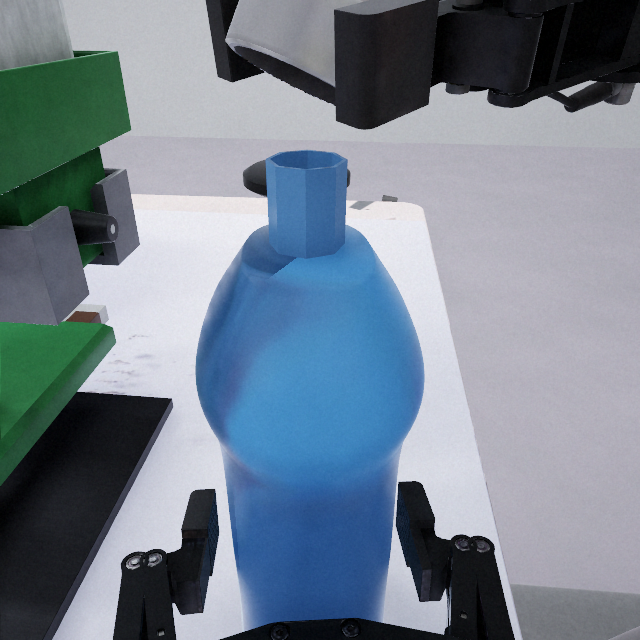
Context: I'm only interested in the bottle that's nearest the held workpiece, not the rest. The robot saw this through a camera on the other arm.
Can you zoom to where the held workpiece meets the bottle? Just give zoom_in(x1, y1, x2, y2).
zoom_in(200, 0, 470, 270)
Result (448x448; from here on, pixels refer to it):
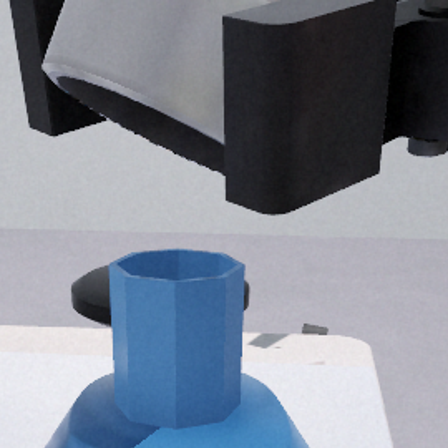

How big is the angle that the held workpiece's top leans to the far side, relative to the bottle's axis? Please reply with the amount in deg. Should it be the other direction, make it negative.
+14

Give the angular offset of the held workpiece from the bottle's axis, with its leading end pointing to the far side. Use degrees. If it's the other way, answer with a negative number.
-14

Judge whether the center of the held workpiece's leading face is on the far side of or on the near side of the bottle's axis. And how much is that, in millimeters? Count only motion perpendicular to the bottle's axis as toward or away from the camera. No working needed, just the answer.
near side, 2 mm

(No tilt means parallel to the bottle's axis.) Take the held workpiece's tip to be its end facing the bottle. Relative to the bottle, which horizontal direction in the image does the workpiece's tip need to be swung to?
Right

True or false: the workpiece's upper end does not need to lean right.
true

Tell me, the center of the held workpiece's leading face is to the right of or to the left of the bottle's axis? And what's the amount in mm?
left, 1 mm

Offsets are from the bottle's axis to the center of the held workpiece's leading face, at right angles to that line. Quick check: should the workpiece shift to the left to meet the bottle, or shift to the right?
It should shift to the right.
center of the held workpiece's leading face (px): [169, 135]
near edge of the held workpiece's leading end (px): [183, 119]
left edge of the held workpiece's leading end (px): [41, 74]
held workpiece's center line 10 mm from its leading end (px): [201, 53]
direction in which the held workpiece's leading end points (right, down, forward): [-0.40, 0.88, 0.25]
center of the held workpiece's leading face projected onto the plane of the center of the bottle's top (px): [170, 267]
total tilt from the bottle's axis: 28°
